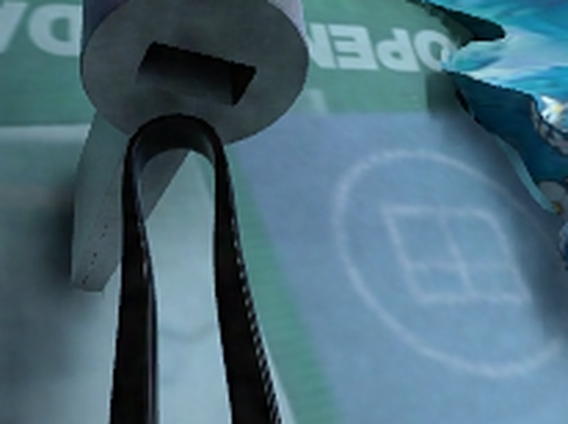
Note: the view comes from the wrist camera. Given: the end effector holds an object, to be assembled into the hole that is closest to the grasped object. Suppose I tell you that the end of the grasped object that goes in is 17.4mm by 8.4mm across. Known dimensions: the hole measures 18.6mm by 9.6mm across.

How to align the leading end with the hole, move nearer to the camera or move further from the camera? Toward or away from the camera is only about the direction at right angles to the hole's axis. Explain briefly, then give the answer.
Leading end at x=173, y=128, hole at x=195, y=75
Gap along the axis ≈ 2.9 mm
Pushed straight in, it lands at x=172, y=115
Its miss has a component of 39.0 px further from the camera
Scale that way ≈ 4.2 px/mm
Offset = 39.0 / 4.2 = 9.3 mm
So: Nearer

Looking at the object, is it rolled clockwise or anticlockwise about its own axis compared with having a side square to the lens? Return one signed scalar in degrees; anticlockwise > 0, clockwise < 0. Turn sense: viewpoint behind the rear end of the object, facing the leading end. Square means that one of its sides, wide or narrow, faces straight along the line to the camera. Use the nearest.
+3

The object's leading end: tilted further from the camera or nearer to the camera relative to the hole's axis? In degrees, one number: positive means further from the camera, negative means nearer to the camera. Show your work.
If it were straight, the object would be seen about 48° from end-on
It's seen about 50° from end-on
Its rear end leans 50 - 48 = 2° further from the camera, so its leading end points nearer to the camera
So: -2

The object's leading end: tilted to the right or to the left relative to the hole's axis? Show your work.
Leading end at x=173, y=128
50 mm back along its center line: x=193, y=404
If it were straight, that would be at x=183, y=398
The difference has a component of 9.9 px to the right
At about 7.19 px/mm, that's 9.9 / 7.19 = 1.4 mm
Its rear end leans asin(1.4 / 50) = 2° that way, so its leading end points to the left
So: Left

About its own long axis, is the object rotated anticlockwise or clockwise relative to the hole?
Anticlockwise

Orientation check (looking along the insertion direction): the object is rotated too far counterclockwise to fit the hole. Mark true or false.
True
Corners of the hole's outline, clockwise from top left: x=150, y=40, x=258, y=67, x=235, y=107, x=132, y=83
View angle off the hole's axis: 44°
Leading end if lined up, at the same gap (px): x=196, y=88
